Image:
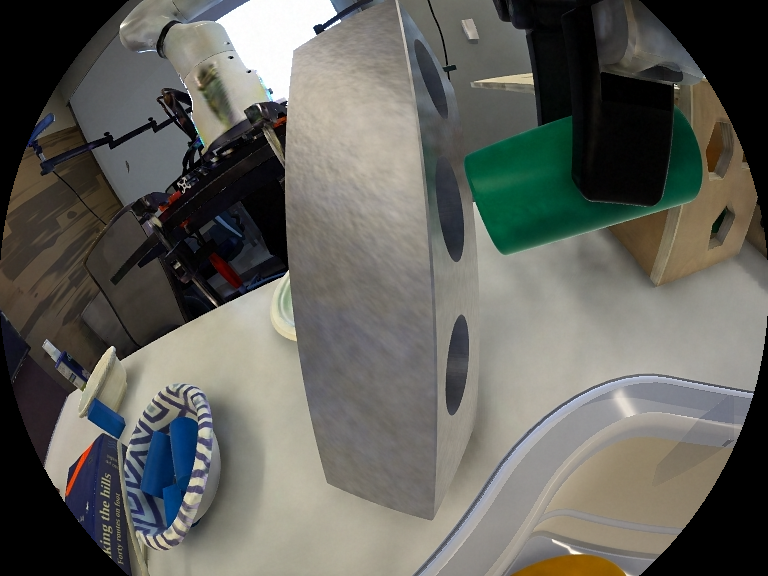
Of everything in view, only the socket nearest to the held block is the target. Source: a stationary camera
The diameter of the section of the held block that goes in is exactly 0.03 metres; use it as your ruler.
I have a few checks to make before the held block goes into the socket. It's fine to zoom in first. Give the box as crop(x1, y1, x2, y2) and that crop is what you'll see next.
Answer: crop(400, 110, 610, 320)
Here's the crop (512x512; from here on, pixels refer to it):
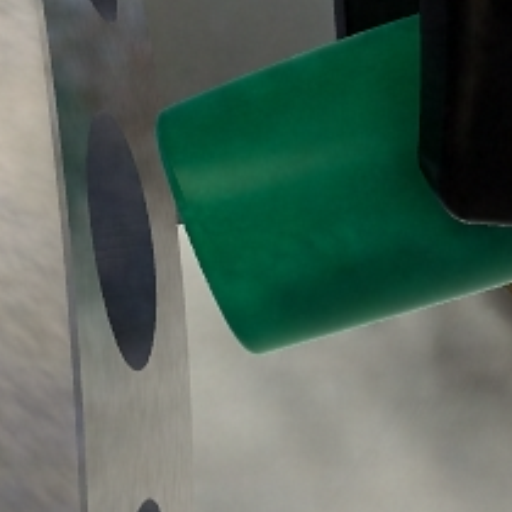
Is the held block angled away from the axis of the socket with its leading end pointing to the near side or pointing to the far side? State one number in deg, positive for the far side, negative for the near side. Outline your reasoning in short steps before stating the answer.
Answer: If it were straight, the held block would be seen about 84° from end-on
It's seen about 81° from end-on
Its rear end leans 84 - 81 = 3° to the near side, so its leading end points to the far side
So: 3
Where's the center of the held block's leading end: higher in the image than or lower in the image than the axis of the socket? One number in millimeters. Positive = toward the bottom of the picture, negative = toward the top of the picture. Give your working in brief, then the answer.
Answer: Leading end at x=210, y=232, socket at x=128, y=239
Gap along the axis ≈ 10.3 mm
Pushed straight in, it lands at x=124, y=241
Its miss has a component of 1.6 px toward the bottom of the picture
Scale that way ≈ 8.34 px/mm
Offset = 1.6 / 8.34 = 0.2 mm
So: 0.2
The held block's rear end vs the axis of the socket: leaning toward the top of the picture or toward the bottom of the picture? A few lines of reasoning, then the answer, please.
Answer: Leading end at x=210, y=232
20 mm back along its center line: x=372, y=175
If it were straight, that would be at x=382, y=221
The difference has a component of 46.0 px toward the top of the picture
At about 9.2 px/mm, that's 46.0 / 9.2 = 5.0 mm
Its rear end leans asin(5.0 / 20) = 14° that way, so its leading end points toward the bottom of the picture
So: Up
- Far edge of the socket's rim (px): x=152, y=237
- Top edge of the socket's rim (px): x=107, y=111
